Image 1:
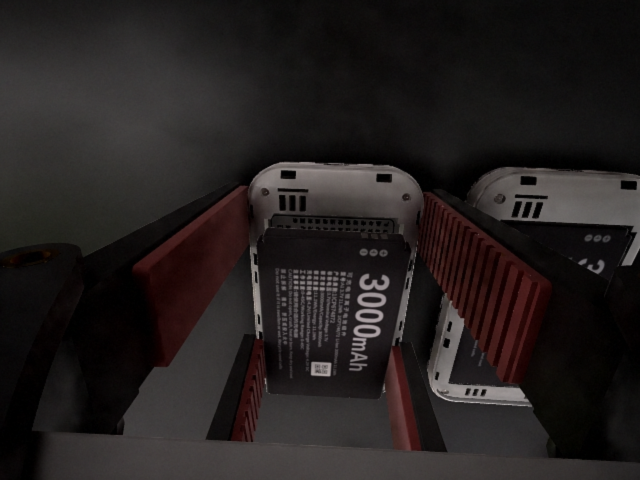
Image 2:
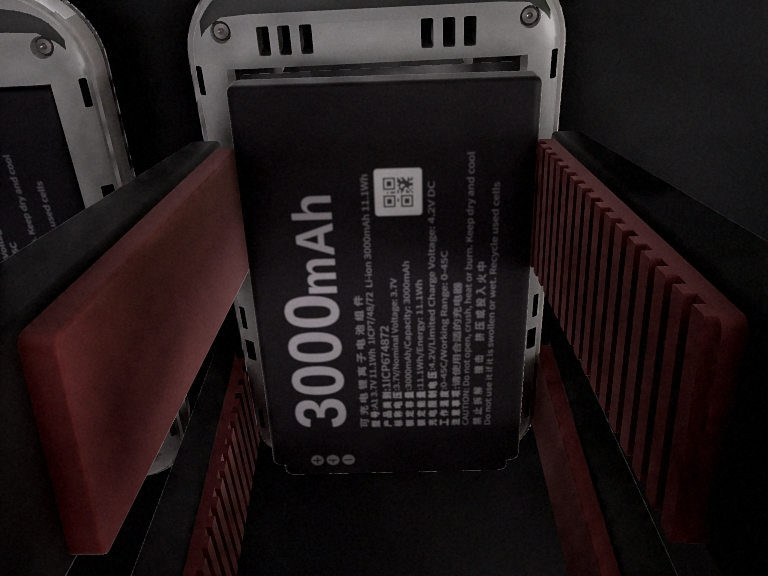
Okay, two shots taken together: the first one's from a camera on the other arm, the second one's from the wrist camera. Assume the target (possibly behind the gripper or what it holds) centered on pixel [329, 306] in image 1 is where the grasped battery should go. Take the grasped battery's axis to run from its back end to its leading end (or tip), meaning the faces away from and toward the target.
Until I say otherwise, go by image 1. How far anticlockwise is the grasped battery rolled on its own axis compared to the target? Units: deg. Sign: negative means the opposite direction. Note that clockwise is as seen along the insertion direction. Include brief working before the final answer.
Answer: Across its leading end, its midline runs from (264, 315) to (392, 321)
Matched to the target, that would run from (264, 315) to (392, 320)
So it's rolled about 1° clockwise
Answer: -1
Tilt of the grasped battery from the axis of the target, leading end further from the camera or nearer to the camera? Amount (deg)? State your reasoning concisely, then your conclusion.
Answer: Leading end at (328, 318)
10 mm back along its center line: (328, 338)
If it were straight, that would be at (327, 336)
The difference has a component of 2.0 px further from the camera
At about 2.23 px/mm, that's 2.0 / 2.23 = 0.9 mm
Its back end leans asin(0.9 / 10) = 5° that way, so its leading end points nearer to the camera
Answer: Nearer, 5°
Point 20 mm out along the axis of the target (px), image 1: (328, 341)
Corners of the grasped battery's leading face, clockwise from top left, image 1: (258, 225), (410, 232), (379, 386), (268, 380)
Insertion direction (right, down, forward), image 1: [0.04, -0.41, 0.91]
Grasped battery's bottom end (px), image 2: (390, 287)
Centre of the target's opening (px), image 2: (387, 267)
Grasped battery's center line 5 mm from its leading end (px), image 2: (390, 300)
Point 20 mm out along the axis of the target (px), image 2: (389, 326)
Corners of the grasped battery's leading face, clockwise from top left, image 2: (232, 78), (536, 68), (513, 449), (278, 455)
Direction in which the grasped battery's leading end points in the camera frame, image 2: [0.00, -0.45, 0.89]
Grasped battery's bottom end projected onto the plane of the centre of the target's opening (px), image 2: (389, 266)
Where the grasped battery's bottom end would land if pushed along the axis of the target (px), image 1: (328, 306)
